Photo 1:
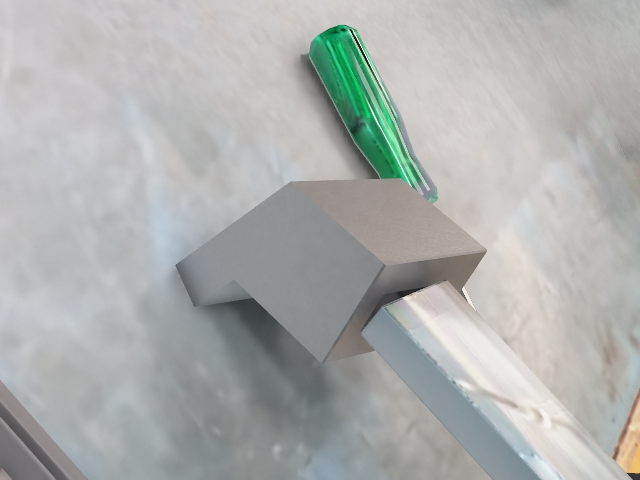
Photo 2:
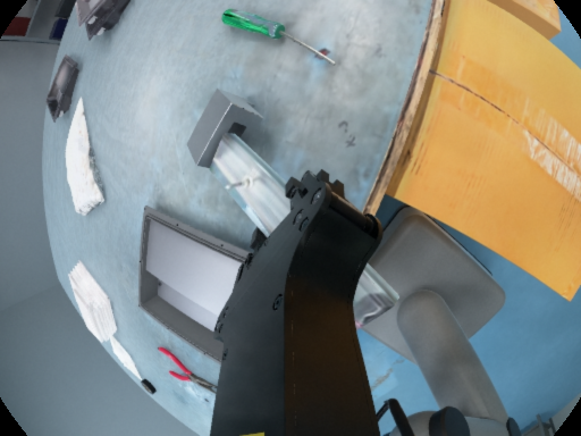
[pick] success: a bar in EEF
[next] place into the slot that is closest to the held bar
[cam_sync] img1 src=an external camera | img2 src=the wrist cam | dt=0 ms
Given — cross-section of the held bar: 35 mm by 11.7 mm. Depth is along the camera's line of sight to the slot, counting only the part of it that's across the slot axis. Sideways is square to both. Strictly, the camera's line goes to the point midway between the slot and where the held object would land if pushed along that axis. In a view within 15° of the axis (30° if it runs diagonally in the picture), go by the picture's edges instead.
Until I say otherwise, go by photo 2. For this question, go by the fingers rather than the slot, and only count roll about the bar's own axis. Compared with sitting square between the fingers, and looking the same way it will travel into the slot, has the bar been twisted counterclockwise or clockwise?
counterclockwise

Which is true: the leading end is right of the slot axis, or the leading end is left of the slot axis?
Left

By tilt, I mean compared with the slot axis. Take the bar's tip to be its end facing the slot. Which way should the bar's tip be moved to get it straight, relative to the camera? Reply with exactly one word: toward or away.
away

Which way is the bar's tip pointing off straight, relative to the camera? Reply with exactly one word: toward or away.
toward

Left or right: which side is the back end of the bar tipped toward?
Right

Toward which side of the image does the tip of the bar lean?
Left

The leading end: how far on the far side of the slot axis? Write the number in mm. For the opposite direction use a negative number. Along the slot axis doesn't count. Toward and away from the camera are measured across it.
1.0

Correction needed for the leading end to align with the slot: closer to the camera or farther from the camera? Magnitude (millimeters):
1.0 mm closer

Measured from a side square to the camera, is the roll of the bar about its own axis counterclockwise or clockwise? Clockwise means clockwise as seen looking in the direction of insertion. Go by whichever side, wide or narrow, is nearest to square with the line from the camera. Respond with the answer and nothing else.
Counterclockwise

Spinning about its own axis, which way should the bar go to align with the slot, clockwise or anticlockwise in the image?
It should go clockwise.
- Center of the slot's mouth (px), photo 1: (405, 306)
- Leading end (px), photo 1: (402, 303)
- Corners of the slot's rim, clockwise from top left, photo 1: (383, 294), (449, 282), (425, 318), (359, 332)
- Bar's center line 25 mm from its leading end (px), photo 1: (464, 370)
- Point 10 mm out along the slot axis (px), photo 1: (431, 329)
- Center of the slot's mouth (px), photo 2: (229, 143)
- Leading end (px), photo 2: (221, 151)
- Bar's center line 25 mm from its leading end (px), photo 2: (236, 168)
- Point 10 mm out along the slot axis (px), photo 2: (233, 149)
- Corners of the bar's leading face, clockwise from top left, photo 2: (224, 131), (235, 133), (219, 169), (208, 169)
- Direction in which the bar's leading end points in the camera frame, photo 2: [-0.64, -0.66, 0.39]
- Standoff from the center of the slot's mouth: 2.1 mm
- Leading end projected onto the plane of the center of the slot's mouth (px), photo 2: (220, 150)
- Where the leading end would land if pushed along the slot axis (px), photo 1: (397, 298)
